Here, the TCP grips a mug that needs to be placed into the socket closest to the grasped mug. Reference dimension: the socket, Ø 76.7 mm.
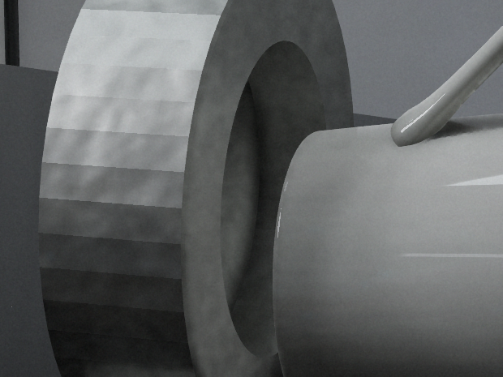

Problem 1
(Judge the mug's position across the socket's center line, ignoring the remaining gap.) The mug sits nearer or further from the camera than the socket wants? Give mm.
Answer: Nearer, 6.1 mm.
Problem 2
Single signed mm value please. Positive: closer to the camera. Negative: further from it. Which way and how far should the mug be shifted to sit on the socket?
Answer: -6.1
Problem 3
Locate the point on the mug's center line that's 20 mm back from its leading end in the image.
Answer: [398, 276]
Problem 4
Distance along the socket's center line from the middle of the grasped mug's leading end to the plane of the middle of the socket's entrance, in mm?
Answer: 13.4 mm
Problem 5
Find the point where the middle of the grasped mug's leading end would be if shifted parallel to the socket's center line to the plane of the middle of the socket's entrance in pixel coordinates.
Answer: [263, 271]
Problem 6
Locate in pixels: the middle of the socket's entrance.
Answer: [277, 199]
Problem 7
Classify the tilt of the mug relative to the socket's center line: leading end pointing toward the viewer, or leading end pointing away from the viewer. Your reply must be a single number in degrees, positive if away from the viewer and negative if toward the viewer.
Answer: -1
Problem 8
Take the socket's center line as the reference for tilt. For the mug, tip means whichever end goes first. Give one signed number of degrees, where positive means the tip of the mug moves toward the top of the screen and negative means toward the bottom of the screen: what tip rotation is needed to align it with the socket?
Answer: 4
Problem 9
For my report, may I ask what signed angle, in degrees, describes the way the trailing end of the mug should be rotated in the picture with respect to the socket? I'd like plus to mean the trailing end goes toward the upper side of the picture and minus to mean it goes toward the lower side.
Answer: -4°
